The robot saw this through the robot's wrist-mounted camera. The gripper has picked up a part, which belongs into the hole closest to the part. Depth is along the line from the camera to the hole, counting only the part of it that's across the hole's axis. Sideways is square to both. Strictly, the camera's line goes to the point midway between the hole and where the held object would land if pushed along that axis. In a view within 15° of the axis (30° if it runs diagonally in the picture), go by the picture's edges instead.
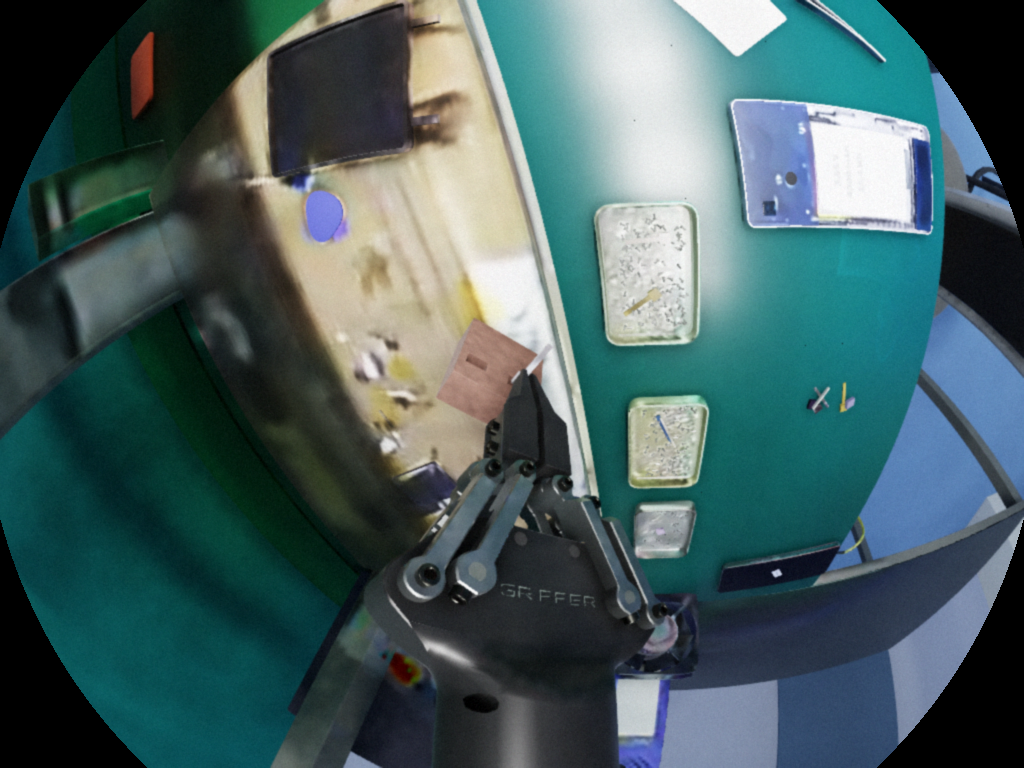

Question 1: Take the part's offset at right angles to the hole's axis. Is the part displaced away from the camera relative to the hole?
No

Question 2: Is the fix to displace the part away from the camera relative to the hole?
Yes
